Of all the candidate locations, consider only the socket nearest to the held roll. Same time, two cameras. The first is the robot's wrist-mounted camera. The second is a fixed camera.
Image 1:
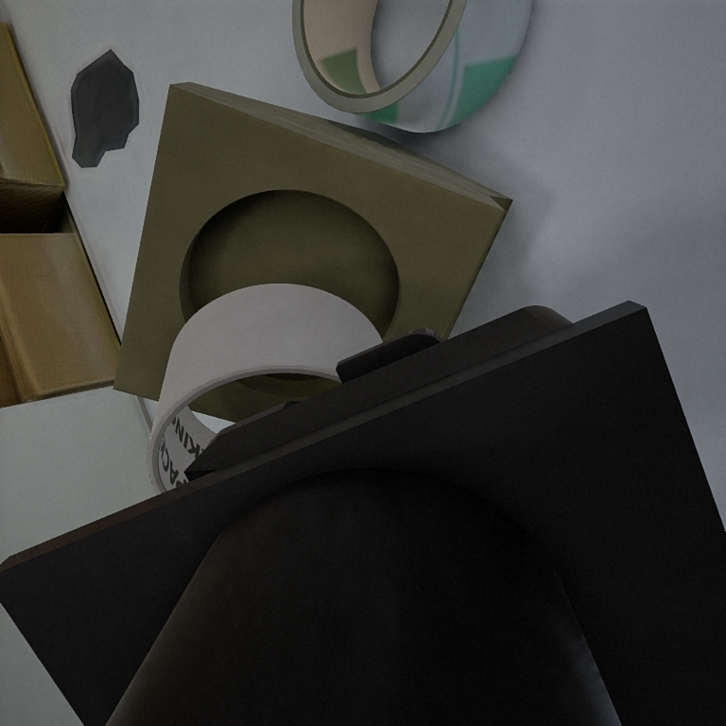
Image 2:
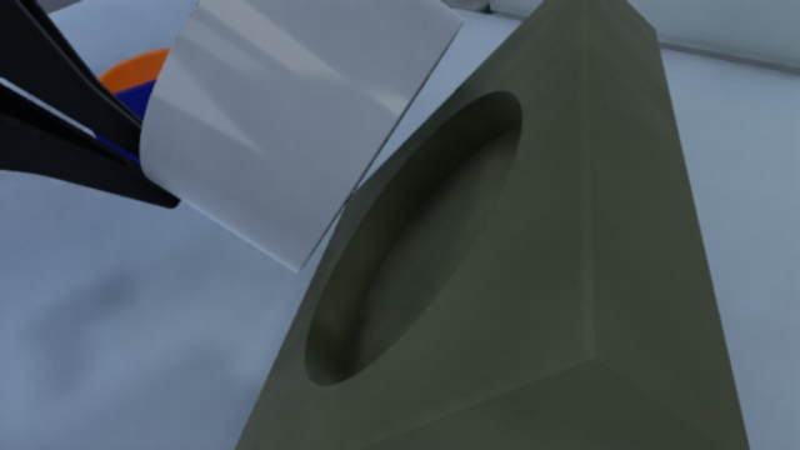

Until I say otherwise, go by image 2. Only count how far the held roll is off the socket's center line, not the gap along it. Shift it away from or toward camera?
Toward
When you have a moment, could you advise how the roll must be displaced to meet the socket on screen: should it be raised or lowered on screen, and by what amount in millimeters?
Lowered, 14 mm
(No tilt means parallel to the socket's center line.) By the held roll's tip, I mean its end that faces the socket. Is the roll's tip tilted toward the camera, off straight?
Yes.
